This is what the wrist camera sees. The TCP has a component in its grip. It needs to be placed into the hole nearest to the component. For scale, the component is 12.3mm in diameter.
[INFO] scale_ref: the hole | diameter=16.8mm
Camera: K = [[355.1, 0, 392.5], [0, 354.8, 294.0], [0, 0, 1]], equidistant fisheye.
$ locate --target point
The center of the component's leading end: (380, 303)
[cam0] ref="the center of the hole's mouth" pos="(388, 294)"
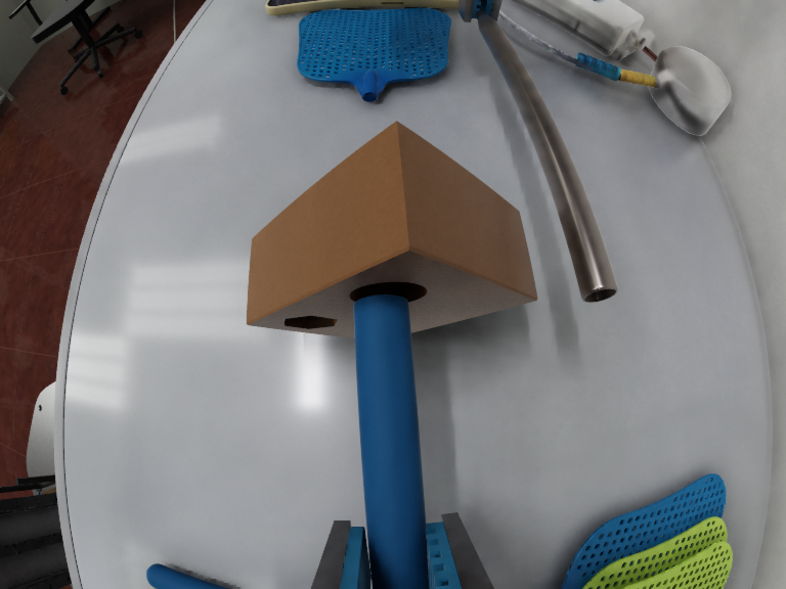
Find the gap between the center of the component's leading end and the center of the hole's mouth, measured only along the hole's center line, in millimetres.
1.1 mm
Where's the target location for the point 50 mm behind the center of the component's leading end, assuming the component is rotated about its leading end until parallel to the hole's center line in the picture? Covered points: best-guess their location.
(395, 527)
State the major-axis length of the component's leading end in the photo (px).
55 px
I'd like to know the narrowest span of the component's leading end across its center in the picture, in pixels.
17 px
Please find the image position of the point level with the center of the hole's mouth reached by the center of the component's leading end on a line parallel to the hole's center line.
(380, 298)
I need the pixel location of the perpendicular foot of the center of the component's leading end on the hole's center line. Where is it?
(388, 299)
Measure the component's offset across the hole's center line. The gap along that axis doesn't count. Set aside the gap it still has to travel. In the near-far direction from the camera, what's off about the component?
It's too far from the camera.
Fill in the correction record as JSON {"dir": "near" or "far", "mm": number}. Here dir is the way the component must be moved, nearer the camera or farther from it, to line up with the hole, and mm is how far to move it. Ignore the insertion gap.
{"dir": "near", "mm": 2.5}
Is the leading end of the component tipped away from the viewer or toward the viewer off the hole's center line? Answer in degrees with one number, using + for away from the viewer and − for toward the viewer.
2
